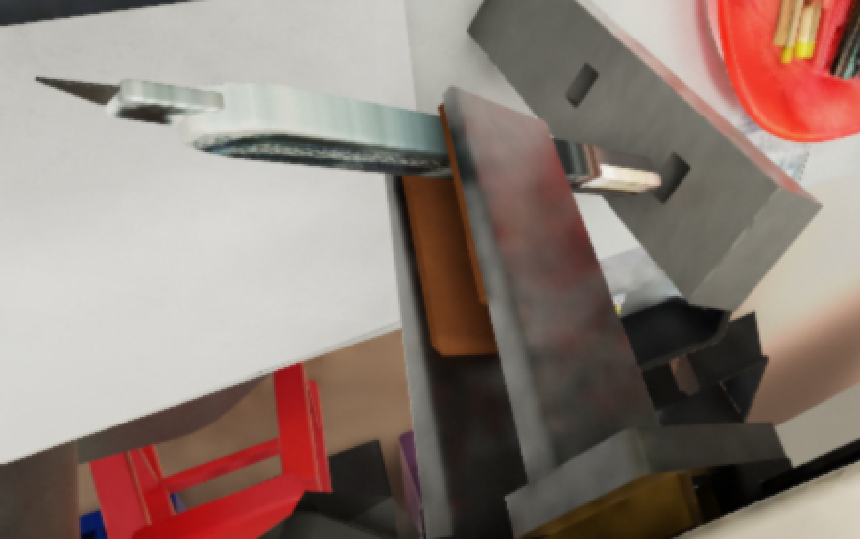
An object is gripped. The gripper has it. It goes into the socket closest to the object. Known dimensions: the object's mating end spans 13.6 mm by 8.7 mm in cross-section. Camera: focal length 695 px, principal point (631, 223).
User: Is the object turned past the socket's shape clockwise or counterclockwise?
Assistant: clockwise

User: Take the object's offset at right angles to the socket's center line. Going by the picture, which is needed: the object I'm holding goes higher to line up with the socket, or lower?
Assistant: higher

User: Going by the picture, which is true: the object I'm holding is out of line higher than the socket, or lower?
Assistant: lower

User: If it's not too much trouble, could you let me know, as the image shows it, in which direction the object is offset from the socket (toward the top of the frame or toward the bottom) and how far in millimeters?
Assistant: Toward the bottom of the frame, 3.2 mm

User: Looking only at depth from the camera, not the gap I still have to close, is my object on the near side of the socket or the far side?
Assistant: It's on the far side.

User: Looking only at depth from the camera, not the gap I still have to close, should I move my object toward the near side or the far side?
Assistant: Toward the near side.

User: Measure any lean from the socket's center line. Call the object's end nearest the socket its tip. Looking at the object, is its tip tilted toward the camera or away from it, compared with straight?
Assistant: away

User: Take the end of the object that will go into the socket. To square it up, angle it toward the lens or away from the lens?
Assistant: Toward the lens

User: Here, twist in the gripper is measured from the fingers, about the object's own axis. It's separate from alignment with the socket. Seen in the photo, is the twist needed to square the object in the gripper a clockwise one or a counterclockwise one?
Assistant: It's a counterclockwise twist.

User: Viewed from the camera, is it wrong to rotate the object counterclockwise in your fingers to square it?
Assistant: No

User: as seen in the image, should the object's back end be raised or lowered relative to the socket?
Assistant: it should be raised.

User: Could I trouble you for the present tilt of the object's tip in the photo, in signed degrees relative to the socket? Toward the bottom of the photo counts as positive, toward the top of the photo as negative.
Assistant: -6°

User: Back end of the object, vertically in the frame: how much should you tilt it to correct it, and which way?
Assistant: 6°, up
